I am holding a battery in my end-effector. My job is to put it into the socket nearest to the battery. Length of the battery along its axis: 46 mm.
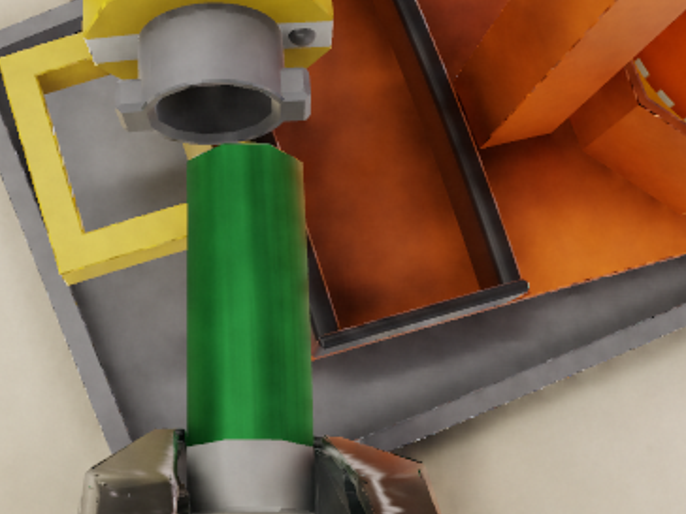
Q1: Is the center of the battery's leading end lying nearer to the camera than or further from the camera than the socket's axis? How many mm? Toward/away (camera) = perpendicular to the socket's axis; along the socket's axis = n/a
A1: 7 mm nearer

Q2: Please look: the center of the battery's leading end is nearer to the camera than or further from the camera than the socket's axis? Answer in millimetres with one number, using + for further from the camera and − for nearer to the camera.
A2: -7

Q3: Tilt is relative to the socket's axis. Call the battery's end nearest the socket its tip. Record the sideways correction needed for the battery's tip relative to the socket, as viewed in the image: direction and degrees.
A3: Left, 1.7°

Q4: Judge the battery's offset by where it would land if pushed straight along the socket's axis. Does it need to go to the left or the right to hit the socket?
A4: left

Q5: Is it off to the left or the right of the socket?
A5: right

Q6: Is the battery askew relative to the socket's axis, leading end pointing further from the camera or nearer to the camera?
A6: Further

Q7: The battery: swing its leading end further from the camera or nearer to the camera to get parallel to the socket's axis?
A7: Nearer
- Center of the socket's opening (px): [213, 115]
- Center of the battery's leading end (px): [243, 167]
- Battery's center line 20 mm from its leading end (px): [247, 317]
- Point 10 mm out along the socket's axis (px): [217, 183]
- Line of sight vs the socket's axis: 63.7°
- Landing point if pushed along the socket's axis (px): [238, 92]
